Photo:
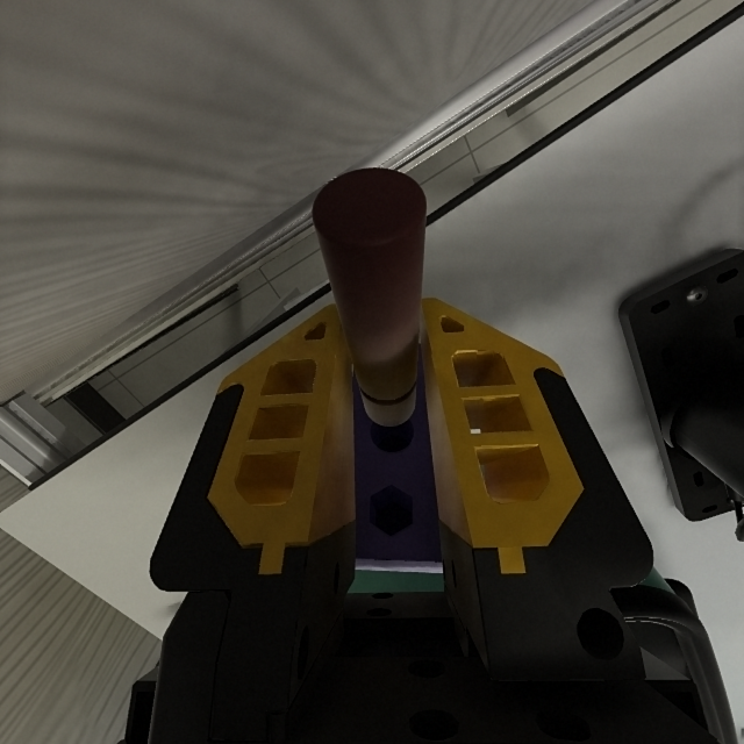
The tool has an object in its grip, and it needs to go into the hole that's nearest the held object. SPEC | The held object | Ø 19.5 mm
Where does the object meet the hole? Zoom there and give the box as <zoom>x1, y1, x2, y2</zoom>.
<zoom>310, 240, 560, 490</zoom>
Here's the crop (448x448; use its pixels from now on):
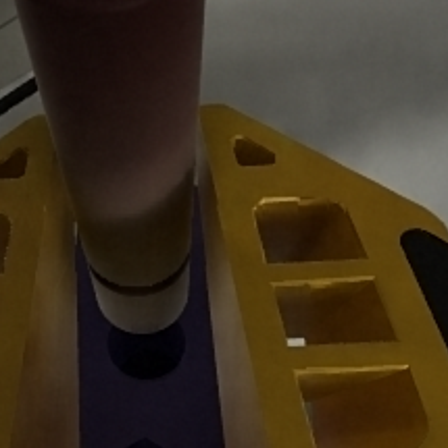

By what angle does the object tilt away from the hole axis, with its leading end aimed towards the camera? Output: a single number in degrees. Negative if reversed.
-6

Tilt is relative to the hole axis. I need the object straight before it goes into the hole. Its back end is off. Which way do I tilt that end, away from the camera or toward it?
Away from the camera.

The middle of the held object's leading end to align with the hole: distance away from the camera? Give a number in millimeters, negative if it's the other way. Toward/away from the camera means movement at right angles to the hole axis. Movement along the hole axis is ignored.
2

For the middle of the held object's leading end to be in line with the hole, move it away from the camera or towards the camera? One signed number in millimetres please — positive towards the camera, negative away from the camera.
-2

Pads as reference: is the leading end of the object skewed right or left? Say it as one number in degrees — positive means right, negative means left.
0

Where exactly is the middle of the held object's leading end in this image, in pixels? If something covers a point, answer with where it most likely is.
(142, 292)

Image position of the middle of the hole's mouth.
(146, 341)

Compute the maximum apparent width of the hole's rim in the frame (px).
79 px

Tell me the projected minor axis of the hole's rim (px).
72 px

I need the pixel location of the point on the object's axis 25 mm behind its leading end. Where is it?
(136, 239)

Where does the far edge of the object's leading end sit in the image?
(138, 251)

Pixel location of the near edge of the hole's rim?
(149, 379)

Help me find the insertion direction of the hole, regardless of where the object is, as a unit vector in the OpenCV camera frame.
[0.09, 0.55, 0.83]

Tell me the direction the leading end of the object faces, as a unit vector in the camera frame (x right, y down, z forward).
[0.09, 0.46, 0.88]

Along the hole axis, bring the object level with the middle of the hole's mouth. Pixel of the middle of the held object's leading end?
(147, 350)
